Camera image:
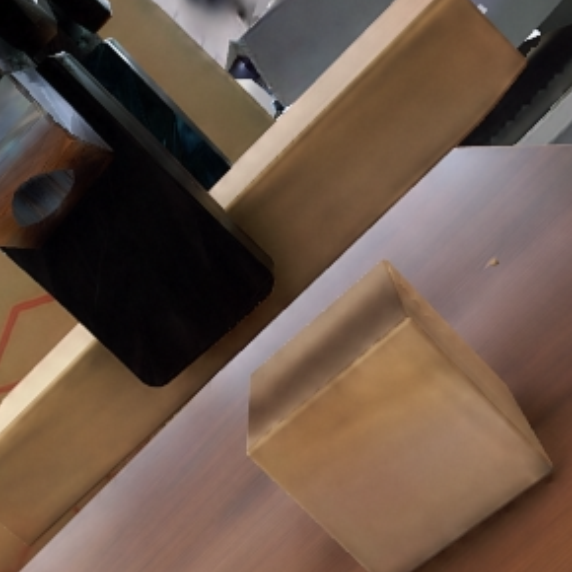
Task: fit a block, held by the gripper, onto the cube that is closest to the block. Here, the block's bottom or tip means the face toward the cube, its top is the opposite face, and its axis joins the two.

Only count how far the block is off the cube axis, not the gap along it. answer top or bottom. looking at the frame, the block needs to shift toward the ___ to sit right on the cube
top
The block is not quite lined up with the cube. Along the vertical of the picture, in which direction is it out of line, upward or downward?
Downward
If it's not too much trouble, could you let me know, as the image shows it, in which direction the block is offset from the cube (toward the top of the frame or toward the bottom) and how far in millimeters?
Toward the bottom of the frame, 2 mm
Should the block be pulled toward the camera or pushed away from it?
pushed
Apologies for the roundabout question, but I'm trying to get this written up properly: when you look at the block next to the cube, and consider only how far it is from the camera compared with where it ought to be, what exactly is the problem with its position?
It's too close to the camera
